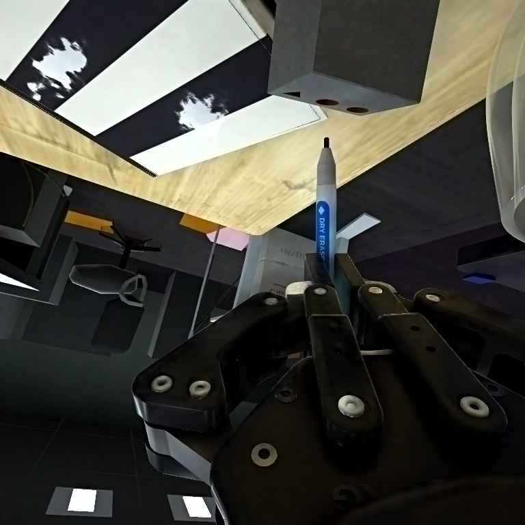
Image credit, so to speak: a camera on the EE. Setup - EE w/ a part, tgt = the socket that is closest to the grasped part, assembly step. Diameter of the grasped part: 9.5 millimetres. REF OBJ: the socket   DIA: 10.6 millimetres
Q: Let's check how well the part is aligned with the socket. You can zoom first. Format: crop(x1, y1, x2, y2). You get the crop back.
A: crop(250, 70, 430, 250)
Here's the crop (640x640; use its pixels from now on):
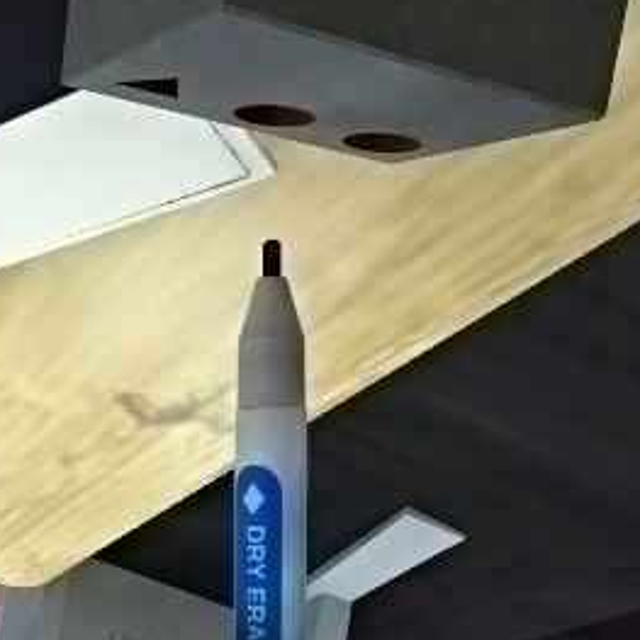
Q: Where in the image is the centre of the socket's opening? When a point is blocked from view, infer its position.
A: [274, 116]
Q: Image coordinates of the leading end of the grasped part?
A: [272, 239]
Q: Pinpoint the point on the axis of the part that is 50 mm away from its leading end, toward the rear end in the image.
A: [270, 619]
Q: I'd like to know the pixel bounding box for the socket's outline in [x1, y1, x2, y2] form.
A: [233, 105, 315, 126]
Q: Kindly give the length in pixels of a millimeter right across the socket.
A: 7.7
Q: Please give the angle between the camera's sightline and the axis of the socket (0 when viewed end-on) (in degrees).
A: 76°
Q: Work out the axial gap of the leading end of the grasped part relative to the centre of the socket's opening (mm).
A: 15.6 mm
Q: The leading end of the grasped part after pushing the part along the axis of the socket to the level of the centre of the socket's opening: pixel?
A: [290, 112]
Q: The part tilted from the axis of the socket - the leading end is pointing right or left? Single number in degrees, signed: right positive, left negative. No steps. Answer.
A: -8
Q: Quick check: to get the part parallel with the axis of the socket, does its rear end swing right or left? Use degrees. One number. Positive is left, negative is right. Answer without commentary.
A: +8
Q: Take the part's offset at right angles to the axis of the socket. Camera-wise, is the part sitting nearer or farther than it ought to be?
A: nearer
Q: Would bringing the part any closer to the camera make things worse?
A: Yes
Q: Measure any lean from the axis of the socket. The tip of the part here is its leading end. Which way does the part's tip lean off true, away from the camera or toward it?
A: Away
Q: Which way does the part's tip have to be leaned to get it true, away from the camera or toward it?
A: Toward
